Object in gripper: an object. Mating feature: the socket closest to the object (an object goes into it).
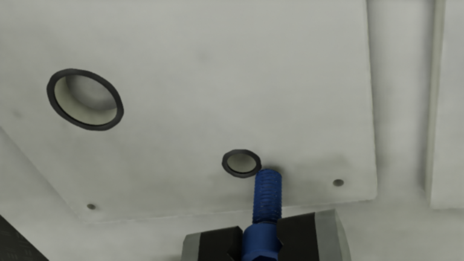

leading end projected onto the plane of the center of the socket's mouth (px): (268, 170)

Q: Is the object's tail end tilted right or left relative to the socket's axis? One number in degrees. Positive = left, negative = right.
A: -1

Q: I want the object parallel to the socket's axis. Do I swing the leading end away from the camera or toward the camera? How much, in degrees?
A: away, 4°

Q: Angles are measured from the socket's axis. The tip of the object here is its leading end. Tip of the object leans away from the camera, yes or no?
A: No
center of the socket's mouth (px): (241, 164)
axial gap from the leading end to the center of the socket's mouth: 2.4 mm
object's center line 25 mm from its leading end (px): (265, 251)
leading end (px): (268, 176)

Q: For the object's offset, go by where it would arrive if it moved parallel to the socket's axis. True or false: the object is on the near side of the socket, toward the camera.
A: False
